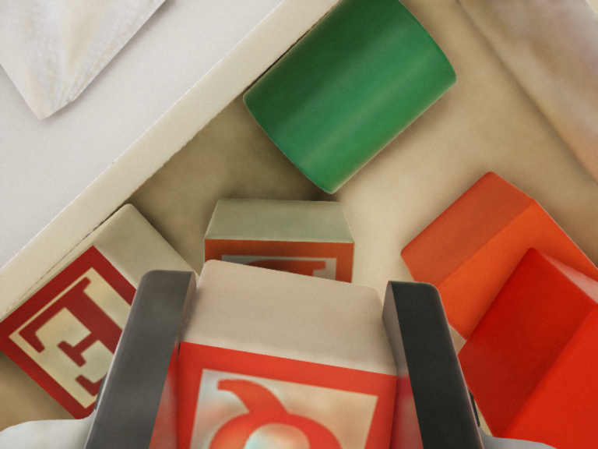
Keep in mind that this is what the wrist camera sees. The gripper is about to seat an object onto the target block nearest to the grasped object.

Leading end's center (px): x=277, y=350
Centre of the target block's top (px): x=277, y=309
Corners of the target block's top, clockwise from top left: x=202, y=236, x=356, y=240, x=347, y=376, x=203, y=373
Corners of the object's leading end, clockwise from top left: x=205, y=255, x=379, y=285, x=342, y=436, x=180, y=411
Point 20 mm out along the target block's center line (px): x=276, y=358
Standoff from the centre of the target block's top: 16.4 mm
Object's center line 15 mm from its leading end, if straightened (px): x=276, y=397
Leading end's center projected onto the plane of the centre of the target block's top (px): x=277, y=310

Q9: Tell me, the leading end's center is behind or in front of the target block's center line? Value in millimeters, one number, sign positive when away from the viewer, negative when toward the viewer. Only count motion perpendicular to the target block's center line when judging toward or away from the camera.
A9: 0.3

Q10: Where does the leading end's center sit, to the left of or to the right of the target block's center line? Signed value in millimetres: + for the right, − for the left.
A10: 0.1

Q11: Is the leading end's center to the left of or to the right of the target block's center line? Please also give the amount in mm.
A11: 0.1 mm right

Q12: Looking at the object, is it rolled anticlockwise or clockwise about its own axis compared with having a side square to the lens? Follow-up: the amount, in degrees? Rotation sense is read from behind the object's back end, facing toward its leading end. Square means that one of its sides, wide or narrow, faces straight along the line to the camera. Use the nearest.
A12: 9° clockwise

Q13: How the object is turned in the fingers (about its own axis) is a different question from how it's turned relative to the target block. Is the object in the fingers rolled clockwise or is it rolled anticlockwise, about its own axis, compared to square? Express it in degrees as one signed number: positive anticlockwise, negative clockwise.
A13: -8

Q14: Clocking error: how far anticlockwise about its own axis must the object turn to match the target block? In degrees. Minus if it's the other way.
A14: 9

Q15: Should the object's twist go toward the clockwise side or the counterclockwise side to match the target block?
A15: counterclockwise
